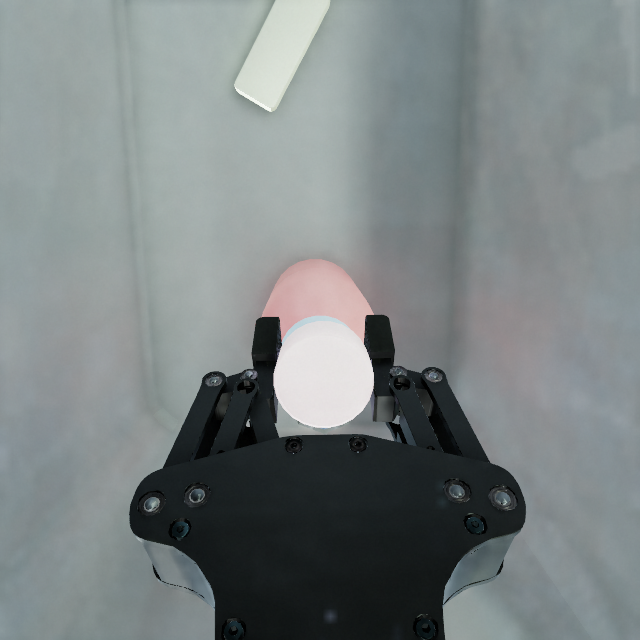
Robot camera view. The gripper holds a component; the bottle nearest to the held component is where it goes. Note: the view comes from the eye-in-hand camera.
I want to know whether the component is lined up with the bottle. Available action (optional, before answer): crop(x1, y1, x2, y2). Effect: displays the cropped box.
crop(190, 230, 420, 460)
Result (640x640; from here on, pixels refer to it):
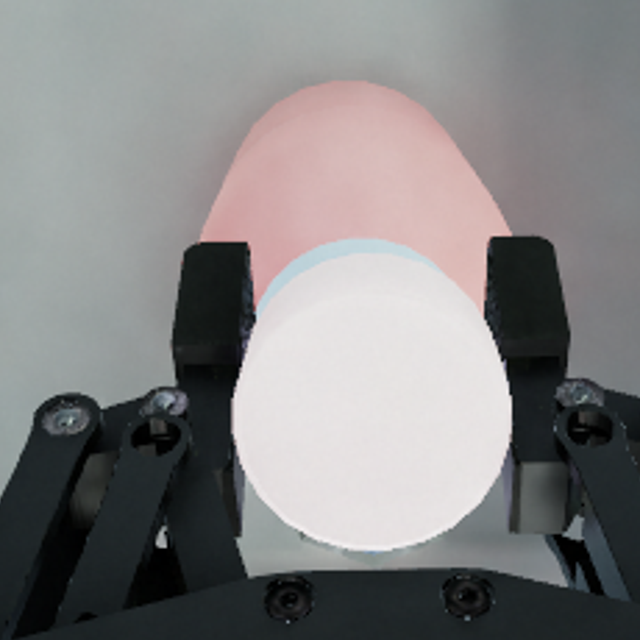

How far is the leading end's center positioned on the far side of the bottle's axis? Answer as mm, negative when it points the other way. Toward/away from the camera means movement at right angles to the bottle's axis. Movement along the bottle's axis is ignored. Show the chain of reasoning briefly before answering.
Leading end at (371, 377), bottle at (372, 472)
Gap along the axis ≈ 3.3 mm
Pushed straight on, it lands at (370, 369)
Its miss has a component of 101.9 px towards the camera
Scale that way ≈ 7.92 px/mm
Offset = 101.9 / 7.92 = 12.9 mm
Answer: -12.9

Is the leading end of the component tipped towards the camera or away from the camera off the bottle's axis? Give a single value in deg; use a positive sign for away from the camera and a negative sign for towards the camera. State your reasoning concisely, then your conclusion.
Leading end at (371, 377)
10 mm back along its center line: (371, 404)
If it were straight, that would be at (374, 403)
The difference has a component of 0.1 px away from the camera
At about 8.68 px/mm, that's 0.1 / 8.68 = 0.0 mm
Its back end leans asin(0.0 / 10) = 0° that way
Answer: 0

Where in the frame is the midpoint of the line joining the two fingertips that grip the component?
(369, 308)

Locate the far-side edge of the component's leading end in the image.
(383, 497)

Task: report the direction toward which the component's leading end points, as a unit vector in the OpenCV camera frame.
[0.00, -0.20, 0.98]

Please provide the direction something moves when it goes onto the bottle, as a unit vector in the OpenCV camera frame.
[-0.03, -0.20, 0.98]
